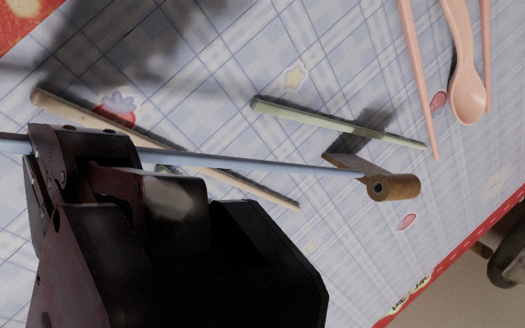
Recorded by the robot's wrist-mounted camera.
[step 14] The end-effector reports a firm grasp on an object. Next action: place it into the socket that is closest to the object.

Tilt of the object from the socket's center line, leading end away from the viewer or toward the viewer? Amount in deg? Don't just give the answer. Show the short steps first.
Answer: Leading end at (364, 174)
50 mm back along its center line: (308, 169)
If it were straight, that would be at (312, 175)
The difference has a component of 3.8 px away from the viewer
At about 1.19 px/mm, that's 3.8 / 1.19 = 3.2 mm
Its tail end leans asin(3.2 / 50) = 4° that way, so its leading end points toward the viewer
So: Toward, 4°
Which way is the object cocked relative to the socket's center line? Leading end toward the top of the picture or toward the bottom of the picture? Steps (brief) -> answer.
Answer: Leading end at (364, 174)
50 mm back along its center line: (308, 169)
If it were straight, that would be at (312, 175)
The difference has a component of 6.0 px toward the top of the picture
At about 1.65 px/mm, that's 6.0 / 1.65 = 3.6 mm
Its tail end leans asin(3.6 / 50) = 4° that way, so its leading end points toward the bottom of the picture
So: Down
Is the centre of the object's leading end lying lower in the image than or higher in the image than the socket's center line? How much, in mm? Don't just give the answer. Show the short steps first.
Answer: Leading end at (364, 174), socket at (377, 187)
Gap along the axis ≈ 18.5 mm
Pushed straight in, it lands at (380, 174)
Its miss has a component of 13.4 px toward the top of the picture
Scale that way ≈ 1.42 px/mm
Offset = 13.4 / 1.42 = 9.4 mm
So: Higher, 9.4 mm
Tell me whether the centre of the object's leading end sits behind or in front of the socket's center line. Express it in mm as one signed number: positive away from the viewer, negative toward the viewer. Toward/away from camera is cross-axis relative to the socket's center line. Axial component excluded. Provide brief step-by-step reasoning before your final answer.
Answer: Leading end at (364, 174), socket at (377, 187)
Gap along the axis ≈ 18.5 mm
Pushed straight in, it lands at (380, 174)
Its miss has a component of 3.2 px toward the viewer
Scale that way ≈ 1.2 px/mm
Offset = 3.2 / 1.2 = 2.7 mm
So: -2.7
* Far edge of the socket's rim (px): (373, 187)
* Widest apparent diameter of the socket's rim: 10 px
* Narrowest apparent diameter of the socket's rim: 9 px
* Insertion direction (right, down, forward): [0.77, 0.01, 0.64]
